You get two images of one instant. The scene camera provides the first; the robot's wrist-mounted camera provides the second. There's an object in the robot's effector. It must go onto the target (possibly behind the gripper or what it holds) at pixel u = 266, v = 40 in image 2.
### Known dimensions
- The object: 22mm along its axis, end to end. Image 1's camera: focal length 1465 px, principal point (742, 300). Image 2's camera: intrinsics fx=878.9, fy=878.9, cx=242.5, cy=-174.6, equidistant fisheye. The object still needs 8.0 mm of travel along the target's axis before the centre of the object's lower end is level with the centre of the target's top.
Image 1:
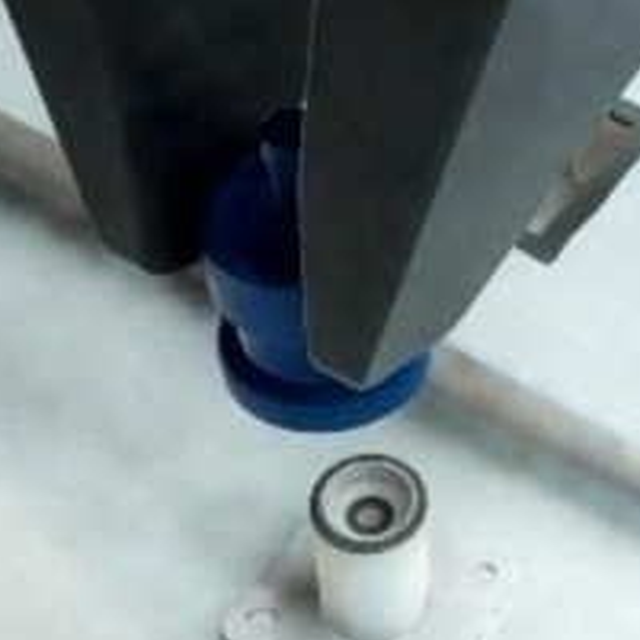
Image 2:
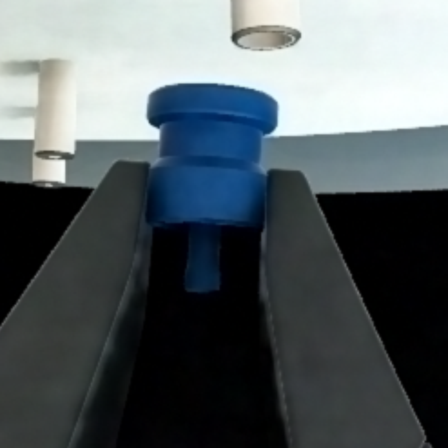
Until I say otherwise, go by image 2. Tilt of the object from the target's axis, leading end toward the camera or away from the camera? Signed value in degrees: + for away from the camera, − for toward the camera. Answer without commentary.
0
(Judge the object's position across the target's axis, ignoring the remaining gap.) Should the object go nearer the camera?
No
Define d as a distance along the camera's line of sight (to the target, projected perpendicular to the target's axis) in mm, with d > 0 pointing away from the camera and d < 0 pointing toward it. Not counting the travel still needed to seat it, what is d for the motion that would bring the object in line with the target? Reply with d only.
4.1
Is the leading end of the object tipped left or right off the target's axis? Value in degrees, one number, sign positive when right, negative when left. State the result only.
+4
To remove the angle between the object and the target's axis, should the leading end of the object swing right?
No
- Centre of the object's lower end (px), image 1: (329, 356)
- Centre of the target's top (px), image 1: (369, 499)
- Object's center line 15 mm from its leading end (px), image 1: (304, 206)
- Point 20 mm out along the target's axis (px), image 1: (360, 330)
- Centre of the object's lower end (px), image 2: (213, 98)
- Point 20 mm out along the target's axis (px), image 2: (273, 206)
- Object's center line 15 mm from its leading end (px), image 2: (205, 229)
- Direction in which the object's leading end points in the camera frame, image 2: [0.05, -0.85, 0.53]
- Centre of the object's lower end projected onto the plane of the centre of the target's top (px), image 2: (212, 31)
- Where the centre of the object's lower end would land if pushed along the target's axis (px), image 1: (334, 420)
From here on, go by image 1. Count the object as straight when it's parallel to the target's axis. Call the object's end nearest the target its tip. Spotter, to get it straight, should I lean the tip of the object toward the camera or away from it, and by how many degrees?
Away from the camera, 3°
